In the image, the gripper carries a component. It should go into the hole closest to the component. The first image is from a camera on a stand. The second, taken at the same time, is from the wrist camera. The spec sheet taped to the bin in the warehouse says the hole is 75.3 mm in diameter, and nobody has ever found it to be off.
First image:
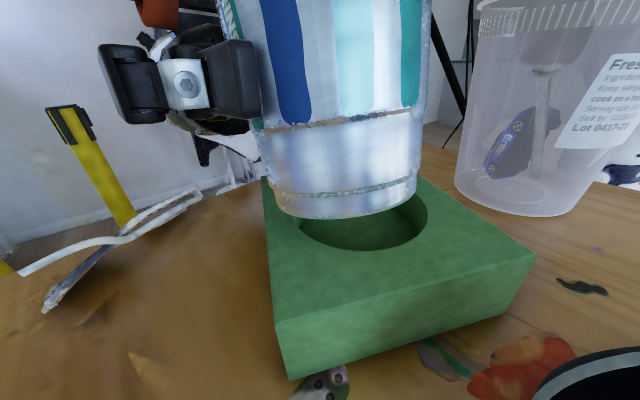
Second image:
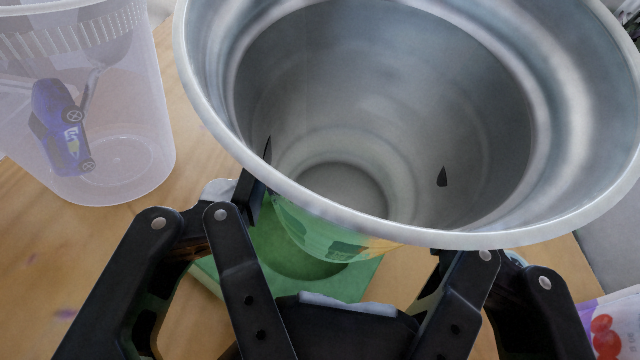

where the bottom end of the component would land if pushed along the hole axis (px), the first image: (344, 219)
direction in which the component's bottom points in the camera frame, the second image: [-0.08, 0.42, 0.90]
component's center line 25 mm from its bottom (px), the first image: (337, 141)
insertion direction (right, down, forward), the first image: [0.05, 0.85, 0.52]
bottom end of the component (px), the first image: (344, 192)
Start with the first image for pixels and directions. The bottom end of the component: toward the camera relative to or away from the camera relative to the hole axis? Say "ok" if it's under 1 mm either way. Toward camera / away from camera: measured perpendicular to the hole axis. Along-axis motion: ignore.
toward
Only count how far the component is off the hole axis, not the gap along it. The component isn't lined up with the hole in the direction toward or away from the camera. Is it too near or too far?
Too near
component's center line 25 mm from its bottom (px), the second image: (342, 192)
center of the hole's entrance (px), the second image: (306, 222)
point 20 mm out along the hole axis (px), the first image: (358, 173)
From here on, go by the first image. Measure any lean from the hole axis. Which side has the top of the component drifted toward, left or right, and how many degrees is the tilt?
Left, 7°
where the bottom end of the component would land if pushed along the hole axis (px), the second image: (330, 220)
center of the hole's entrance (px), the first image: (357, 204)
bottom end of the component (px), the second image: (336, 208)
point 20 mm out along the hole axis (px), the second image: (311, 205)
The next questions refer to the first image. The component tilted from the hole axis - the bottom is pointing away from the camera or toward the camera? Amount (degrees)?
12° toward
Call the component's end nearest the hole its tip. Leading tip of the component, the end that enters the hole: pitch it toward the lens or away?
Away
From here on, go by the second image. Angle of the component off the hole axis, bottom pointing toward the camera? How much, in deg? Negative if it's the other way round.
-14
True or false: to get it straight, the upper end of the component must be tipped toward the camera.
False
